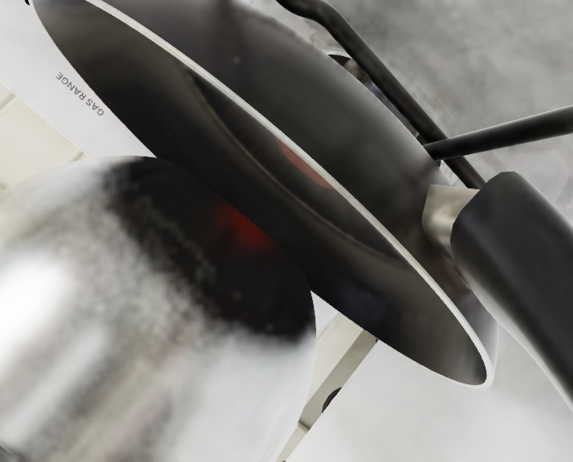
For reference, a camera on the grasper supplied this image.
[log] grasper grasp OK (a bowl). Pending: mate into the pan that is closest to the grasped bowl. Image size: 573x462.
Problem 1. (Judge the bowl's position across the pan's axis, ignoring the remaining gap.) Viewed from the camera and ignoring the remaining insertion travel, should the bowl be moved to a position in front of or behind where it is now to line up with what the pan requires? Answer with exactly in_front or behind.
in_front
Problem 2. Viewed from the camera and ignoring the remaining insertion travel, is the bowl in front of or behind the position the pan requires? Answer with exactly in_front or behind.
behind
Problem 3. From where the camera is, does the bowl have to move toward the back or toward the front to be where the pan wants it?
front
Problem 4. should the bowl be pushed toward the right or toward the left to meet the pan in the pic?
toward the right
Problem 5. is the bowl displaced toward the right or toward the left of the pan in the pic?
toward the left
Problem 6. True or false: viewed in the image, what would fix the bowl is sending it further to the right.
True
